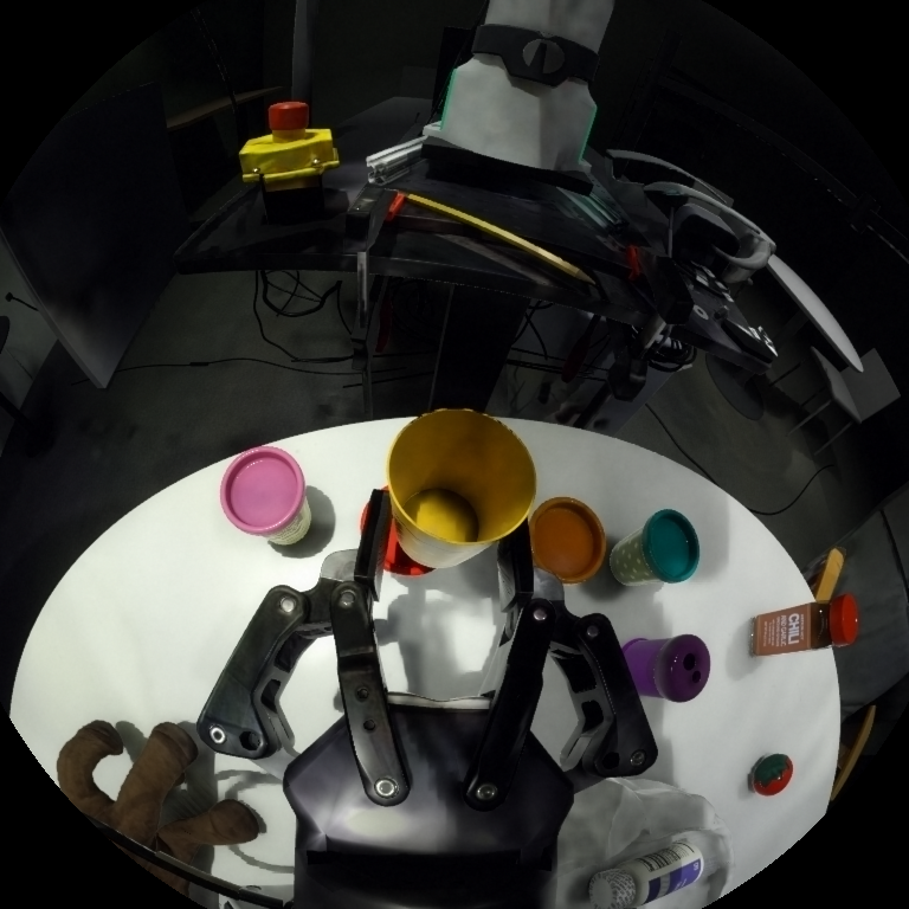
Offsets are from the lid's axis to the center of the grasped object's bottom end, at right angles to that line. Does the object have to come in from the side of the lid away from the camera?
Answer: No

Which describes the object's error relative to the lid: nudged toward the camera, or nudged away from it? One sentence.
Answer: It's nudged toward the camera.

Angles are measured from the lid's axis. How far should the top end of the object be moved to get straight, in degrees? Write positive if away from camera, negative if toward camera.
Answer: -3°

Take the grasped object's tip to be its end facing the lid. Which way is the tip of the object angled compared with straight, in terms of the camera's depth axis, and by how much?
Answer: Toward the camera, 3°

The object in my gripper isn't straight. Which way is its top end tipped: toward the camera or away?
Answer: Away from the camera.

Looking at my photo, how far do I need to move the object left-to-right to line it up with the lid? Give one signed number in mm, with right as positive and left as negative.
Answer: -12.5 mm

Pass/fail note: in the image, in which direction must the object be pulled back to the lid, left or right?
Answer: Left

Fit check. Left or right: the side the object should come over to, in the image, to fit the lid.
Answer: Left
